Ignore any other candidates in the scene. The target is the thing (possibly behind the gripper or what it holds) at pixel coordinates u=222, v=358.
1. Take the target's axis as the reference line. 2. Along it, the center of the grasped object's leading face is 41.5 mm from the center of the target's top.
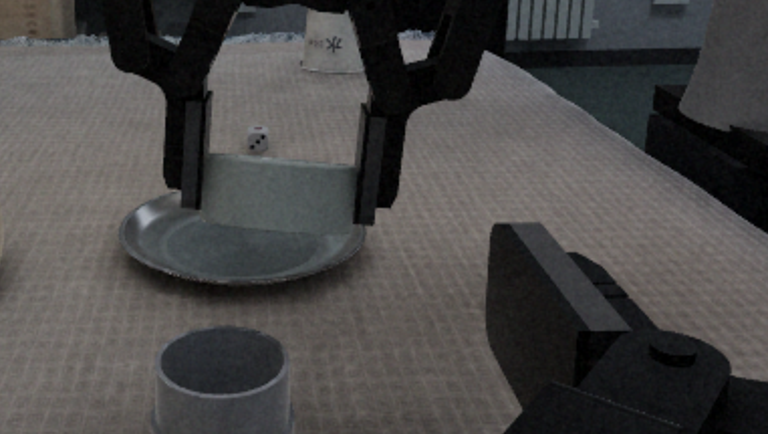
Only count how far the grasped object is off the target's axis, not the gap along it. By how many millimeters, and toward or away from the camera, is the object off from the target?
15 mm away from the camera.
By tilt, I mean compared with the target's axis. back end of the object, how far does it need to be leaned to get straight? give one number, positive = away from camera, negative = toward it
-18°
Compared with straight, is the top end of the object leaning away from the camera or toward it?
Away
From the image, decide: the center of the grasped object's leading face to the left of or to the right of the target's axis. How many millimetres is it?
18 mm right
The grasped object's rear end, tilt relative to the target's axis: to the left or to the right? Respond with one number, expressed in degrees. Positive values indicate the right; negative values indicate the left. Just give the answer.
5
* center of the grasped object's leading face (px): (275, 224)
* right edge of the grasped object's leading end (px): (352, 231)
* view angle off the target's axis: 59°
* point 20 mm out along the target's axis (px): (221, 304)
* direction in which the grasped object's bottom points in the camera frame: [-0.09, 1.00, -0.04]
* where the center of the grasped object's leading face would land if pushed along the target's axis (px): (275, 335)
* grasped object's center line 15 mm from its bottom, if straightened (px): (275, 183)
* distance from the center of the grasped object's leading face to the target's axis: 24 mm
